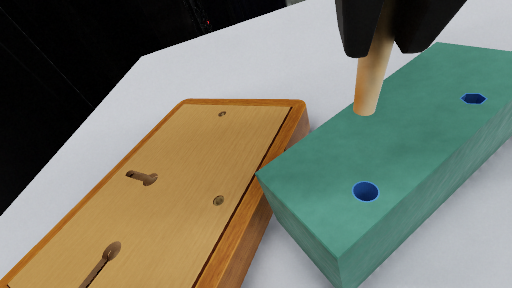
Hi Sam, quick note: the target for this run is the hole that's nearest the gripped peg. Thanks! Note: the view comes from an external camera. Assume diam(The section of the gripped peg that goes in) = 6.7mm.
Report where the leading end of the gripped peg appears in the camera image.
(363, 109)

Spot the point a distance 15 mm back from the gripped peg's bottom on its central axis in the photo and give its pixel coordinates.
(374, 51)

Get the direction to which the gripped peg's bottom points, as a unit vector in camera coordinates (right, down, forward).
[0.18, 0.68, 0.71]

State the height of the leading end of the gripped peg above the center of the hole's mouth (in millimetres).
32.2 mm

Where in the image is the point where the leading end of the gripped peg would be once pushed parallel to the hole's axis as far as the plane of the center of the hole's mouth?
(364, 185)

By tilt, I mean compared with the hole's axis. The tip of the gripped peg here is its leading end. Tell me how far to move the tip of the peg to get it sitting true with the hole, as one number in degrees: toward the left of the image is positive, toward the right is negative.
-8°

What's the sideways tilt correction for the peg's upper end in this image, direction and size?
Left, 8°

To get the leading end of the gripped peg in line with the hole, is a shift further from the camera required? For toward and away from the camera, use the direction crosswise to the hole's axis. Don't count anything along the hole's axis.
no

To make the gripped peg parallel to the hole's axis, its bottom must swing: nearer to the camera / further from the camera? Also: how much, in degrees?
nearer, 1°

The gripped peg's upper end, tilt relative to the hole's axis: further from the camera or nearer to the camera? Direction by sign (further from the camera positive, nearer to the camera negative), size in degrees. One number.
-1
